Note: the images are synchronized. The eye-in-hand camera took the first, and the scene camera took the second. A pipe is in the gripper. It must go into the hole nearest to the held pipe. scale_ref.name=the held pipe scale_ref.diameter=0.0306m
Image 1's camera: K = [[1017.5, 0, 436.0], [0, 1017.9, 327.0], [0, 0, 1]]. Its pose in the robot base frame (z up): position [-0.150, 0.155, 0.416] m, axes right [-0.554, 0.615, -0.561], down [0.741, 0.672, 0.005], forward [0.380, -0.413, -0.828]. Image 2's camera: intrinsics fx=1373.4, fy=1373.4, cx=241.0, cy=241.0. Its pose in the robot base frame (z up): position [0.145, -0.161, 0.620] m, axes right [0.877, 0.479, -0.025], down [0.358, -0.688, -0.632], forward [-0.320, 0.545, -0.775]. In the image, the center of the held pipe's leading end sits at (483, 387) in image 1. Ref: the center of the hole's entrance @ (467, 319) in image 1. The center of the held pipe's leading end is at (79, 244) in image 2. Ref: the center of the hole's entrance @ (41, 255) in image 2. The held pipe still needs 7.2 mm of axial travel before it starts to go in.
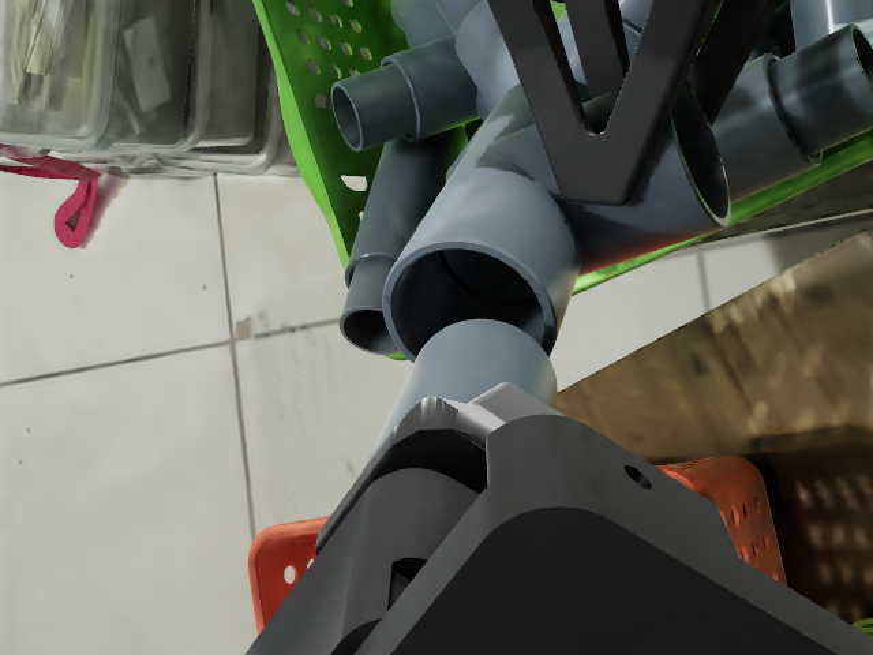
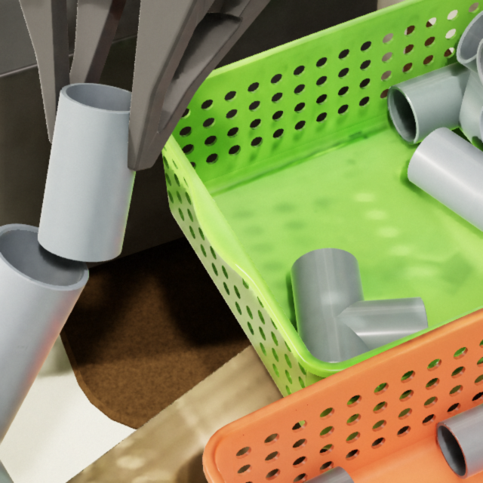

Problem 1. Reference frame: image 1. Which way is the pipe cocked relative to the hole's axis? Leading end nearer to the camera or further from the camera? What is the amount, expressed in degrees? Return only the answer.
Further, 17 degrees
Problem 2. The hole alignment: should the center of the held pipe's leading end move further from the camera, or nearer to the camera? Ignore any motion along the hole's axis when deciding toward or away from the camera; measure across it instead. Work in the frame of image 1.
Nearer
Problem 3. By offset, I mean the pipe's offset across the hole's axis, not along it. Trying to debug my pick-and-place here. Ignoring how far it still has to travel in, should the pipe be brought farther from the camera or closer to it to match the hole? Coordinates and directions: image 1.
Closer
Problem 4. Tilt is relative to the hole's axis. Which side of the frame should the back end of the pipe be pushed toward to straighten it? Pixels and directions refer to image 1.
Left
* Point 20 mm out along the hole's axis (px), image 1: (440, 374)
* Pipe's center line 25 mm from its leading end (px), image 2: (90, 180)
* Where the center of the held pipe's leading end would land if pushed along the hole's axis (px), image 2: (71, 259)
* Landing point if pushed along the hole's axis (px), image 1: (491, 368)
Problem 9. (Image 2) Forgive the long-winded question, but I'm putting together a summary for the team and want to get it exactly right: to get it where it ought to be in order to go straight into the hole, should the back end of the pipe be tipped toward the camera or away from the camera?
Toward
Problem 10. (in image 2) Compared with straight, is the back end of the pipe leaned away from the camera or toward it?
Away from the camera
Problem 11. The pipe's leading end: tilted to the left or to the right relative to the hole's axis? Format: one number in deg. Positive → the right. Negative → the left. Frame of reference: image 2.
16
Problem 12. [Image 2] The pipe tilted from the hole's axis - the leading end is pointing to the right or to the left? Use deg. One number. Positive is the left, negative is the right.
-16
